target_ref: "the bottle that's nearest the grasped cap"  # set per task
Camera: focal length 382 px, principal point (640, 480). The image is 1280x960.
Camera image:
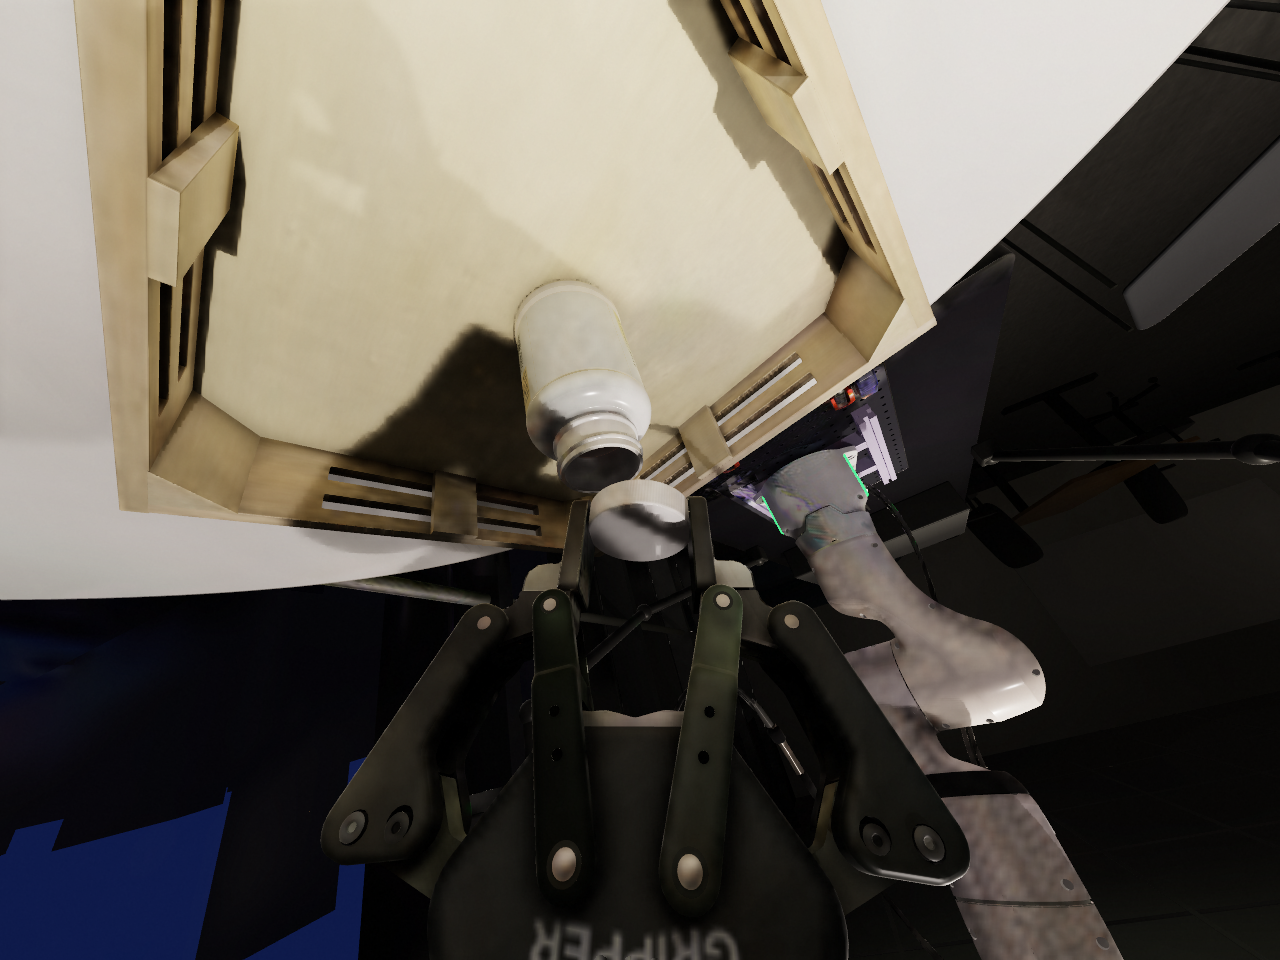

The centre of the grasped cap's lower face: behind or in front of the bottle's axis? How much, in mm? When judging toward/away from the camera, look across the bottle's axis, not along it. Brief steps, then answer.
Leading end at (640, 512), bottle at (603, 470)
Gap along the axis ≈ 20.6 mm
Pushed straight on, it lands at (628, 471)
Its miss has a component of 7.2 px away from the viewer
Scale that way ≈ 1.29 px/mm
Offset = 7.2 / 1.29 = 5.6 mm
So: 5.6 mm behind
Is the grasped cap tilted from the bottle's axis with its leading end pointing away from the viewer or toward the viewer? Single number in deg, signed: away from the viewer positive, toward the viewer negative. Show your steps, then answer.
If it were straight, the grasped cap would be seen about 64° from end-on
It's seen about 53° from end-on
Its rear end leans 64 - 53 = 11° toward the viewer, so its leading end points away from the viewer
So: 11
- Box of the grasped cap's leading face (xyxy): [590, 479, 690, 540]
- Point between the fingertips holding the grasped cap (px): (640, 511)
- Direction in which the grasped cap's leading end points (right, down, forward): [0.02, -0.74, 0.67]
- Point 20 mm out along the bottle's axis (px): (613, 512)
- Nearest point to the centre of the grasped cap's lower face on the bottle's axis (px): (613, 513)
